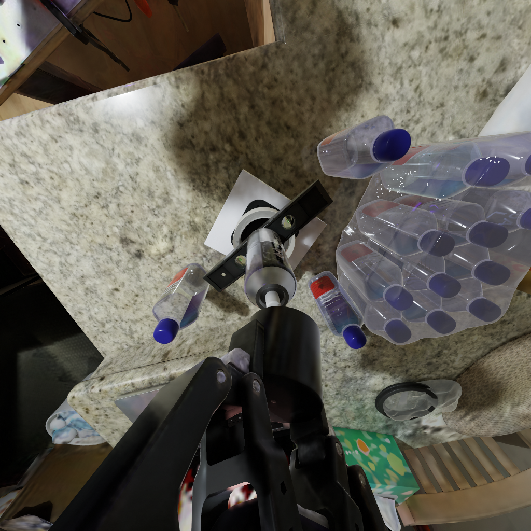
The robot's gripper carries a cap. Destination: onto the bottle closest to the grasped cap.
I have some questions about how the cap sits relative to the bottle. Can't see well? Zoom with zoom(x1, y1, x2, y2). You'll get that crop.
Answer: zoom(230, 290, 340, 400)
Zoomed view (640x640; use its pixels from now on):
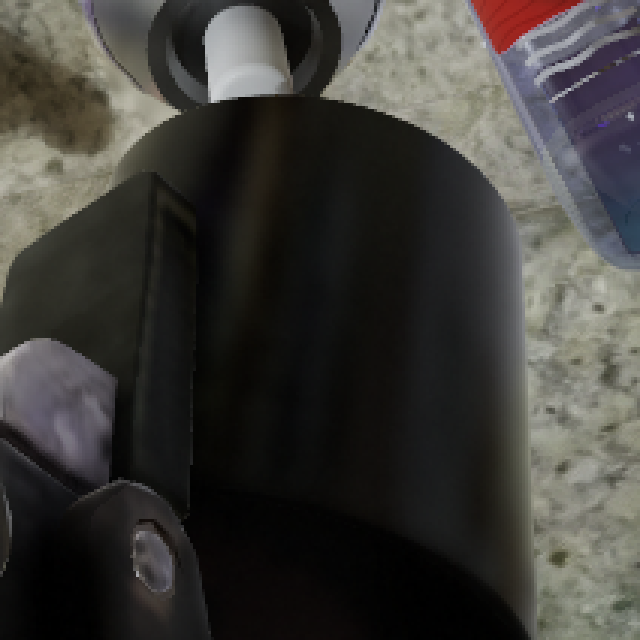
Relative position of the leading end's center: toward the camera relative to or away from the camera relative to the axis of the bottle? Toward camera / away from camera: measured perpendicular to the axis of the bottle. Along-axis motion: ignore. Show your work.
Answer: Leading end at (306,248), bottle at (252,103)
Gap along the axis ≈ 27.8 mm
Pushed straight on, it lands at (281,112)
Its miss has a component of 13.3 px away from the camera
Scale that way ≈ 5.74 px/mm
Offset = 13.3 / 5.74 = 2.3 mm
Answer: Away
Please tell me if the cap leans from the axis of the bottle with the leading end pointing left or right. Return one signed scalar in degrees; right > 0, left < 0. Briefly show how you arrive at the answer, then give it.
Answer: Leading end at (306,248)
30 mm back along its center line: (275,480)
If it were straight, that would be at (345,456)
The difference has a component of 73.5 px left
At about 9.78 px/mm, that's 73.5 / 9.78 = 7.5 mm
Its back end leans asin(7.5 / 30) = 14° that way, so its leading end points right
Answer: +14
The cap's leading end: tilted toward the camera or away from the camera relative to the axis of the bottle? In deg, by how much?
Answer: Toward, 7°
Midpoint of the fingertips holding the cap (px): (271,350)
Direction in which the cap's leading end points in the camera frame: [0.17, -0.54, 0.82]
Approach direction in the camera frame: [-0.06, -0.42, 0.91]
